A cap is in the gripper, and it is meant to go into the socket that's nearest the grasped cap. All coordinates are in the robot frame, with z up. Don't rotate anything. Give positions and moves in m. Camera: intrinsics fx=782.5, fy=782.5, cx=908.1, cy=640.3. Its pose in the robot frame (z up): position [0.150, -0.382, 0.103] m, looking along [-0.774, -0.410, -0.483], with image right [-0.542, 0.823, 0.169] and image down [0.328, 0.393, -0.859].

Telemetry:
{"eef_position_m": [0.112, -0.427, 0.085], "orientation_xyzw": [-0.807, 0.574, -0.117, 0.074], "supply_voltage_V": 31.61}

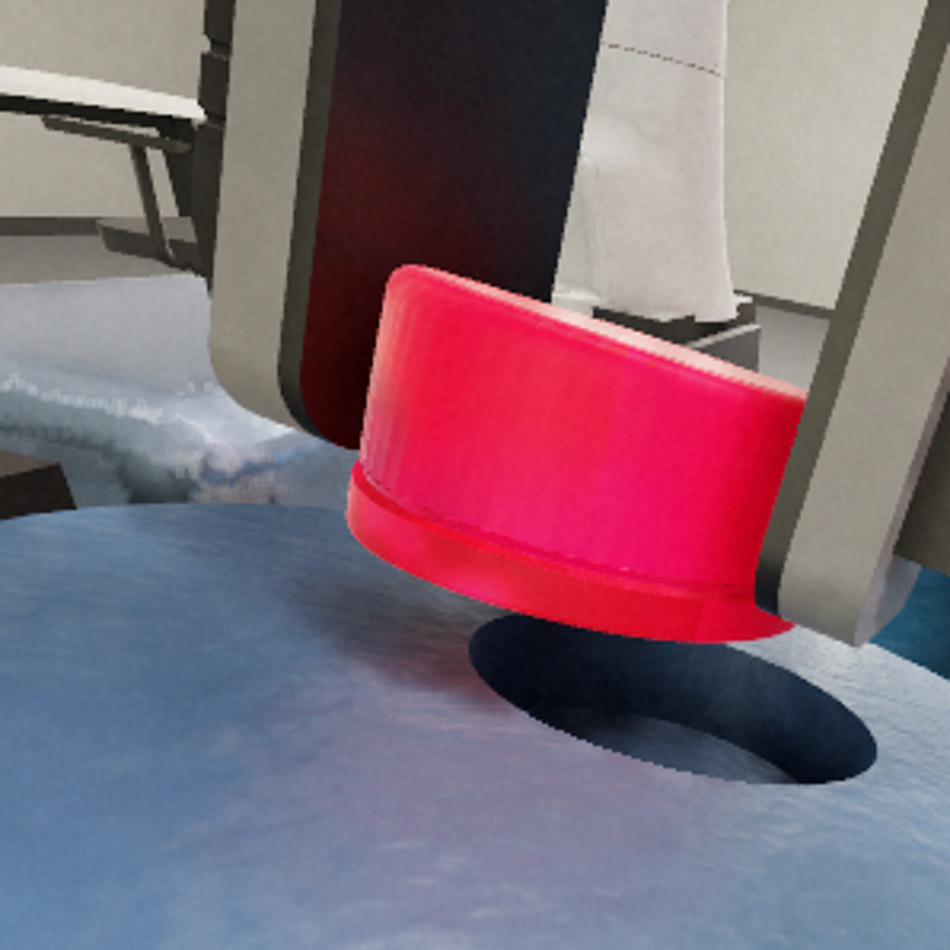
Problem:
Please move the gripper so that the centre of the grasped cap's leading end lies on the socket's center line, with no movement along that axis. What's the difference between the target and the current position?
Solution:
[-0.007, 0.006, -0.002]
